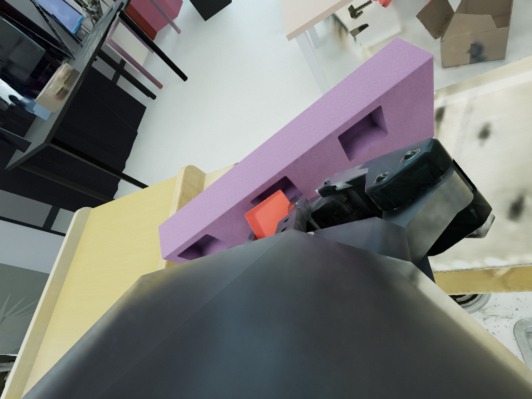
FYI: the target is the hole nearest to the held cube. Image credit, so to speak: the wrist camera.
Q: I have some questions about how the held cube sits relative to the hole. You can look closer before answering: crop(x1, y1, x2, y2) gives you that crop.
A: crop(210, 120, 370, 280)
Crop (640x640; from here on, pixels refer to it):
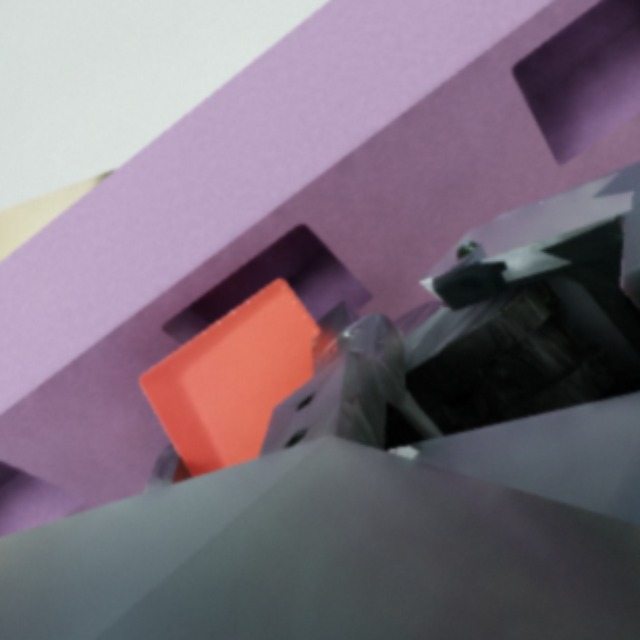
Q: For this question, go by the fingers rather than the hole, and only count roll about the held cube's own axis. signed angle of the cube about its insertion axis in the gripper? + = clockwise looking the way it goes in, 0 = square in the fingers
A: +7.9°
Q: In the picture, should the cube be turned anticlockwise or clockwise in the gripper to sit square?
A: anticlockwise
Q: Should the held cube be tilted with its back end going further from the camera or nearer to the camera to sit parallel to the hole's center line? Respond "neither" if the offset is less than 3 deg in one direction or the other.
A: nearer
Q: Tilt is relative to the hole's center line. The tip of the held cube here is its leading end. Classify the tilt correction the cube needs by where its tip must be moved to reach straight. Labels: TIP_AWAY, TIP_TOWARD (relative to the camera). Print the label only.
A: TIP_AWAY
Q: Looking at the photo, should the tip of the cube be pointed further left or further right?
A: It should be pointed further right.
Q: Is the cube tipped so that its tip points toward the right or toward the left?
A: Its tip points toward the left.
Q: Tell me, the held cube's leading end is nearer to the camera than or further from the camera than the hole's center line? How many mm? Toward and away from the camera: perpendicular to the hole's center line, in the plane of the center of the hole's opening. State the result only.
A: 4.1 mm nearer
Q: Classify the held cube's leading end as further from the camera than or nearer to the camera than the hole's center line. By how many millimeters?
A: 4.1 mm nearer
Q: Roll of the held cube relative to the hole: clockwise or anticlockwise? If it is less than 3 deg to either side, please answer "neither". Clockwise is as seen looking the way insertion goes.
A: clockwise
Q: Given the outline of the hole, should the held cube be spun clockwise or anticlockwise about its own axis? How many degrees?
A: 7.9 deg anticlockwise
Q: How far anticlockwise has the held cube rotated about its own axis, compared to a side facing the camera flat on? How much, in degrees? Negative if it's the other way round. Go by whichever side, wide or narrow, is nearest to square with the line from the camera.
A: 5.0
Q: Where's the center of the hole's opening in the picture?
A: x=271, y=312
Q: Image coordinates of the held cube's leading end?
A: x=237, y=359
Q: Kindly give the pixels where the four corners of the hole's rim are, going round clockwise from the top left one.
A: x=158, y=327, x=302, y=221, x=375, y=297, x=245, y=389
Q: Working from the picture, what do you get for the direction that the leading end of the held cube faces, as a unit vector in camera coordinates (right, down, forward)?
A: [-0.45, -0.70, 0.55]
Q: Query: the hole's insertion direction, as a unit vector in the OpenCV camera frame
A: [-0.34, -0.71, 0.61]
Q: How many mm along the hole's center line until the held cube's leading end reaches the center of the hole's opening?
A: 9.0 mm
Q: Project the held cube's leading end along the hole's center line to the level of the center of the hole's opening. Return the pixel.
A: x=220, y=322
